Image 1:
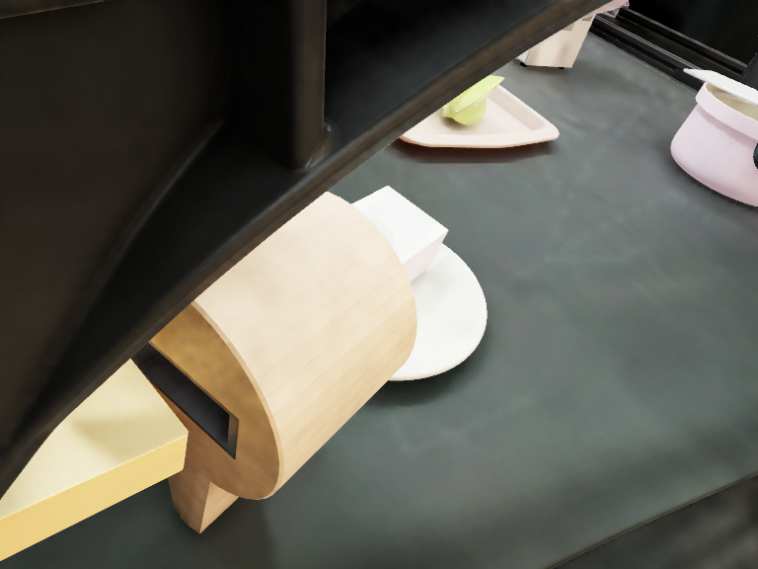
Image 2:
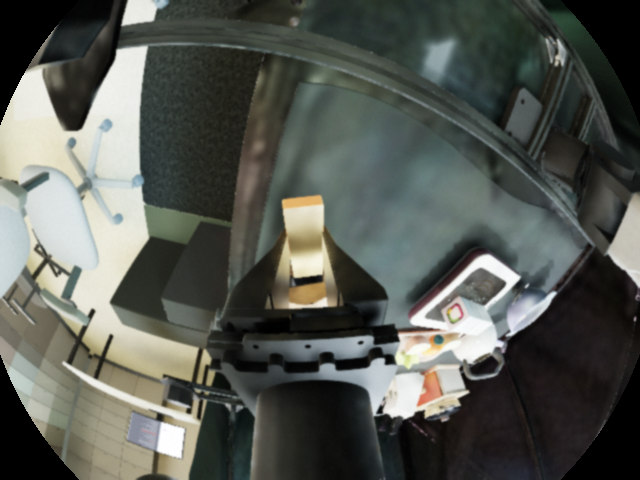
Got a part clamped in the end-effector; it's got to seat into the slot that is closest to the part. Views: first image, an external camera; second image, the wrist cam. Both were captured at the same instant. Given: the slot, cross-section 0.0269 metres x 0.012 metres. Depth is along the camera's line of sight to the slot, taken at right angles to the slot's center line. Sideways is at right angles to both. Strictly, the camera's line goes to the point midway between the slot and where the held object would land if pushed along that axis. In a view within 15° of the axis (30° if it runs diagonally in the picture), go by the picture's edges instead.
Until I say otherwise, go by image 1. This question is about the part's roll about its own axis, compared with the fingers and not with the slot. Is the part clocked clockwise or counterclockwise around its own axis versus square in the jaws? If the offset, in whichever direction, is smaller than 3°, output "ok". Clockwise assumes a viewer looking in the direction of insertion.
counterclockwise
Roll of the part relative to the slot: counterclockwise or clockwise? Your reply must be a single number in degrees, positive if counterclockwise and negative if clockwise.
5
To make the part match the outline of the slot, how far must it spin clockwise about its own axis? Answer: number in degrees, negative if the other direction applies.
5
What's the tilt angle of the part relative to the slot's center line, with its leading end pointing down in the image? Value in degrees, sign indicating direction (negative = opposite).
14
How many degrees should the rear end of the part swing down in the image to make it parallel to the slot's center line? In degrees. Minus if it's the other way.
14
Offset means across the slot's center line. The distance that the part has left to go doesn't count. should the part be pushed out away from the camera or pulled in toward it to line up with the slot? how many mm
pulled in toward the camera, 4 mm
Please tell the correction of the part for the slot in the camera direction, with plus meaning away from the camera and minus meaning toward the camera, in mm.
-4 mm
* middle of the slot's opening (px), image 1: (180, 389)
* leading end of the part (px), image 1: (155, 408)
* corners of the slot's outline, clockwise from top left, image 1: (133, 329), (229, 414), (227, 449), (138, 367)
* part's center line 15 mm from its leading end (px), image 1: (70, 442)
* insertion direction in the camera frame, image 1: [0.58, -0.43, 0.69]
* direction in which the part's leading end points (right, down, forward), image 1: [0.66, -0.20, 0.73]
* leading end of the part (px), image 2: (307, 271)
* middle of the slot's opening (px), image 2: (307, 278)
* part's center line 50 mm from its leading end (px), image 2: (304, 230)
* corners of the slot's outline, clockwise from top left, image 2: (292, 276), (322, 271), (323, 281), (291, 286)
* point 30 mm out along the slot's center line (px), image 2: (298, 253)
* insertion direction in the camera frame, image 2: [0.19, 0.76, 0.62]
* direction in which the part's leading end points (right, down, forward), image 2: [0.00, 0.66, 0.75]
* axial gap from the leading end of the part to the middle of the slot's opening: 4 mm
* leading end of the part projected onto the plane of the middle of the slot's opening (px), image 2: (308, 275)
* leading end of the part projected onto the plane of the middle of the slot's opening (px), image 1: (174, 395)
